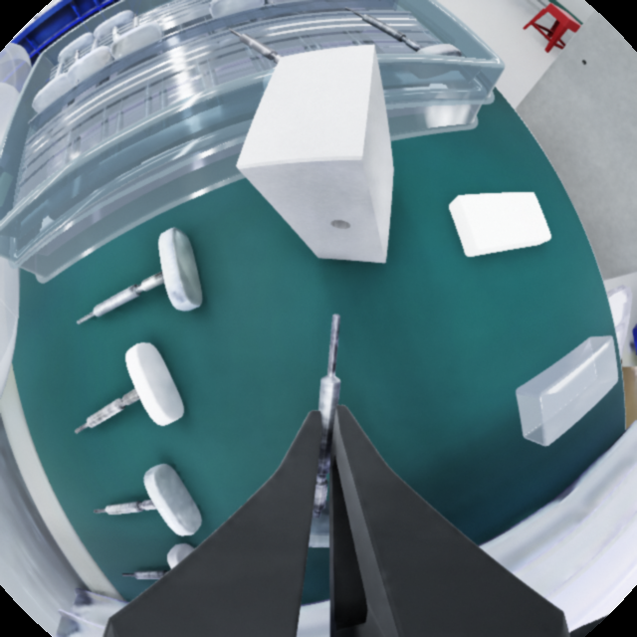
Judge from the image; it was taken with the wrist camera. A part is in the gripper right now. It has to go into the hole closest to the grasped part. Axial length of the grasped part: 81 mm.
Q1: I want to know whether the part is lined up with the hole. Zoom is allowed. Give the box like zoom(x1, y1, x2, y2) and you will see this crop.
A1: zoom(200, 140, 500, 440)
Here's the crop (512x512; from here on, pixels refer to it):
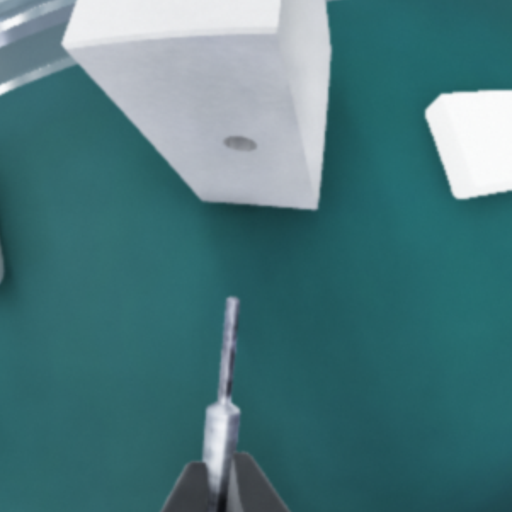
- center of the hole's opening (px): (240, 143)
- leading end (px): (233, 297)
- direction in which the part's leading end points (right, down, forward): [0.08, -0.99, -0.09]
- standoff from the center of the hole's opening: 29 mm
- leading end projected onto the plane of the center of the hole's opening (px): (256, 137)
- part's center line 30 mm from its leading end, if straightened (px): (204, 477)
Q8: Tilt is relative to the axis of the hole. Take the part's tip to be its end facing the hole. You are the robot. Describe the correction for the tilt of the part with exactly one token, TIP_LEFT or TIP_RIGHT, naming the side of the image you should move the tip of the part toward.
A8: TIP_RIGHT
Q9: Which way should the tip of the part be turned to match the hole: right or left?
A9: Right
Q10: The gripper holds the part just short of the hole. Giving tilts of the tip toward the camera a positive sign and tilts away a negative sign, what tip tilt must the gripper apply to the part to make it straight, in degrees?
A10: -11°
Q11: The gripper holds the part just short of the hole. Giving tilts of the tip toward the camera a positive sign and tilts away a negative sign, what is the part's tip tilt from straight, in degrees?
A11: +11°
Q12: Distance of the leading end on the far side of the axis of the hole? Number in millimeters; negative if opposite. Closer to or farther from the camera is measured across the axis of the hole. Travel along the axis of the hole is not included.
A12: -4
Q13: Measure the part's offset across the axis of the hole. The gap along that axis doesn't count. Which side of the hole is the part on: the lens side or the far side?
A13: the lens side
